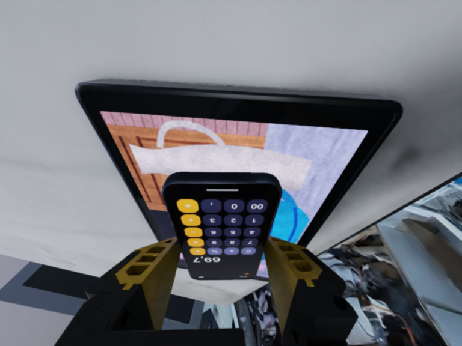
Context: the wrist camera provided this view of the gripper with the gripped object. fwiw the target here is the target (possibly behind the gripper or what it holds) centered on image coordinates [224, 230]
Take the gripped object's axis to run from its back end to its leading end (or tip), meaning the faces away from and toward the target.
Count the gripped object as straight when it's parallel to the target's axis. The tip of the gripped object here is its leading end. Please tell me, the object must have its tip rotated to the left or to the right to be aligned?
To the right.
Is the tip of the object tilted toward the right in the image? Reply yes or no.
no
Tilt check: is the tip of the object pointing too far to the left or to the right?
left
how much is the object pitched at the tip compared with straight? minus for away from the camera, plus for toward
-3°
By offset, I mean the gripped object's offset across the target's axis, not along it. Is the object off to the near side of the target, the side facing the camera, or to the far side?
near
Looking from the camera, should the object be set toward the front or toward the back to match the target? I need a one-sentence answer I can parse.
It should be set toward the back.
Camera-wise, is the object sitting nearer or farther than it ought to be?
nearer
